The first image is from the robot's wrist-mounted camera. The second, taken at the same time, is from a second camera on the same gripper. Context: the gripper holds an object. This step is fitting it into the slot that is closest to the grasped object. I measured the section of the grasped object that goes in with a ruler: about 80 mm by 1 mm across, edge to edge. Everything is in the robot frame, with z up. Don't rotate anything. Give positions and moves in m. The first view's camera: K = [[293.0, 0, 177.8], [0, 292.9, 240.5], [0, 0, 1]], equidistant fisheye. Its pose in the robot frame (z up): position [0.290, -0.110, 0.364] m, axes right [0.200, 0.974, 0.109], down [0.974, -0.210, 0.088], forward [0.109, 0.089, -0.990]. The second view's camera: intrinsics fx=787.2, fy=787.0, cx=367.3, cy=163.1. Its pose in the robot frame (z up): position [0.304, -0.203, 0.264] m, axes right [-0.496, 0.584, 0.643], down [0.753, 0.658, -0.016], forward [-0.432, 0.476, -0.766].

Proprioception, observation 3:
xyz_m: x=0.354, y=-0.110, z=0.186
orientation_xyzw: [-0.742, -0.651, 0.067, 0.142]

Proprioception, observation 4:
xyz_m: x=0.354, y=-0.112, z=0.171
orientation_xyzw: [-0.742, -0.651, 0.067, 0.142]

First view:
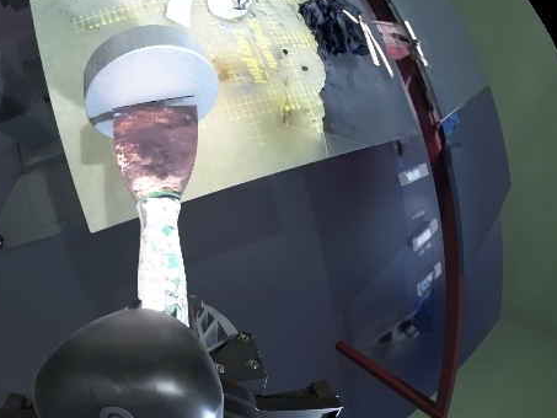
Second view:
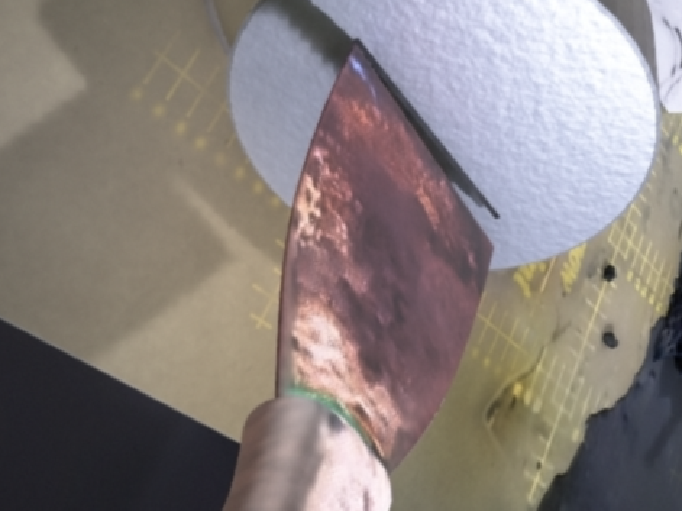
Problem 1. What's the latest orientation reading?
[-0.742, -0.651, 0.067, 0.142]
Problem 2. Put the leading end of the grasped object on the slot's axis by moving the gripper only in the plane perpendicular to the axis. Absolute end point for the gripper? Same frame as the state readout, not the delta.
x=0.354, y=-0.112, z=0.171
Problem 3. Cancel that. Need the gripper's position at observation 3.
x=0.354, y=-0.110, z=0.186
